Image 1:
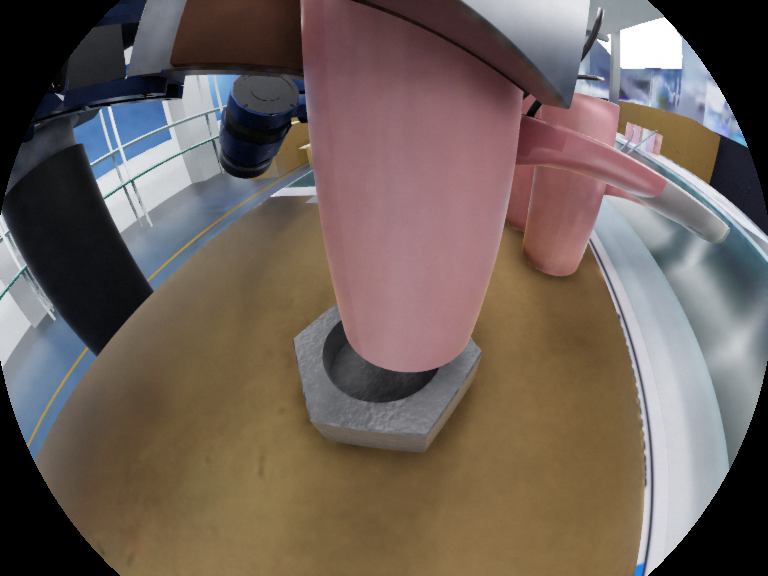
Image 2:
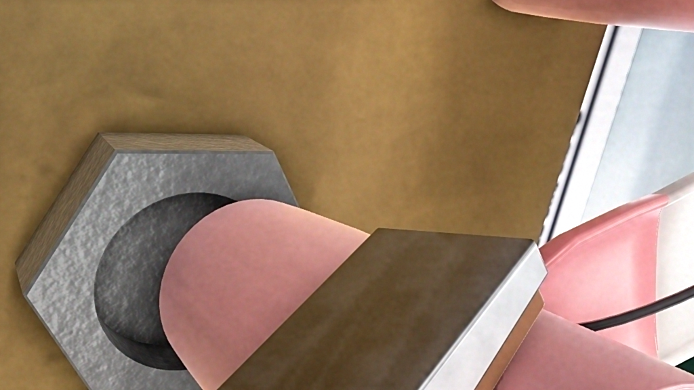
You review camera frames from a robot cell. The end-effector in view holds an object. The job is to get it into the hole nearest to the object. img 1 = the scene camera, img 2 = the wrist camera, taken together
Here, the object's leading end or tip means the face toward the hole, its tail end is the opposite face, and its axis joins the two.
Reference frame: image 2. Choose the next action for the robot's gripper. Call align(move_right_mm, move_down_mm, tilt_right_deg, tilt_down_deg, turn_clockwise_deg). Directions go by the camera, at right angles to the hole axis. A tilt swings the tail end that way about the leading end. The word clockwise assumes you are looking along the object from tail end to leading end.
align(-8.4, 1.2, -4, 3, 0)
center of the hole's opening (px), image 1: [381, 347]
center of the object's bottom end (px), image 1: [408, 321]
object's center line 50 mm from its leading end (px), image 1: [413, 128]
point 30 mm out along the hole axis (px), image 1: [369, 270]
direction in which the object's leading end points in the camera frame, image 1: [0.02, 0.78, 0.62]
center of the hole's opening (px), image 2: [191, 283]
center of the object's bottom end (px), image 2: [248, 288]
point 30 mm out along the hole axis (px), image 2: [241, 345]
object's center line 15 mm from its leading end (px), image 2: [282, 313]
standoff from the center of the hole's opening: 10.4 mm
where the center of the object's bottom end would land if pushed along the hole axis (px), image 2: [231, 270]
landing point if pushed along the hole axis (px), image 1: [408, 343]

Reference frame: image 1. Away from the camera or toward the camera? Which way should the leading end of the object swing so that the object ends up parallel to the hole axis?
away

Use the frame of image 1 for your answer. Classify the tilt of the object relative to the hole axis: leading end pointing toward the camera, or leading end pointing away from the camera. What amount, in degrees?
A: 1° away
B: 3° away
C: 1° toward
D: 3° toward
D
